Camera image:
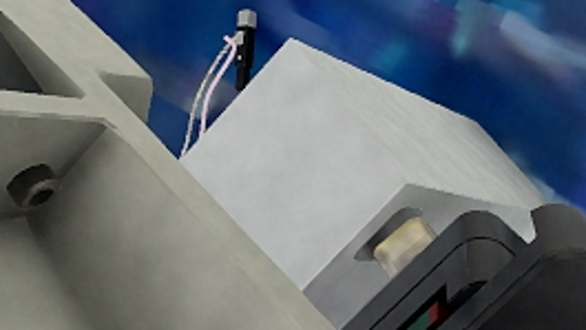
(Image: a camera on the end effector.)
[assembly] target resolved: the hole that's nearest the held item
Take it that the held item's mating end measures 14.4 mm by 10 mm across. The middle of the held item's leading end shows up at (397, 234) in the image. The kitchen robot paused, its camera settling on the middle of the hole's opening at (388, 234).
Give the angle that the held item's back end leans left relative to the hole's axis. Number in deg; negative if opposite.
1
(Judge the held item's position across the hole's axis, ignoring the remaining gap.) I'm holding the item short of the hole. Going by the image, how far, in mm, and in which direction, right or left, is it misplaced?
2 mm, right
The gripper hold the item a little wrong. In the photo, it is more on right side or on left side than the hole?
Right side
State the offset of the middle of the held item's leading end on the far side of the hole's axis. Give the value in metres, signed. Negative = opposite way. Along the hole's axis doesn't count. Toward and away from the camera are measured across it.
-0.003
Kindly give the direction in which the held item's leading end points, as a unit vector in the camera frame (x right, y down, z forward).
[-0.57, -0.69, 0.45]
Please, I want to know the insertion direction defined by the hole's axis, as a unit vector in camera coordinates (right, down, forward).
[-0.58, -0.67, 0.46]
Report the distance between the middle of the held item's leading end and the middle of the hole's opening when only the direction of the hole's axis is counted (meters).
0.002 m
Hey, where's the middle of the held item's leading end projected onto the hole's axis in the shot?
(394, 241)
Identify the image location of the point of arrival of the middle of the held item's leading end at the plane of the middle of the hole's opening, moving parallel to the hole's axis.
(391, 227)
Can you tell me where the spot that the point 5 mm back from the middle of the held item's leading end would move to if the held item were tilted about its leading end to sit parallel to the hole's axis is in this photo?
(409, 250)
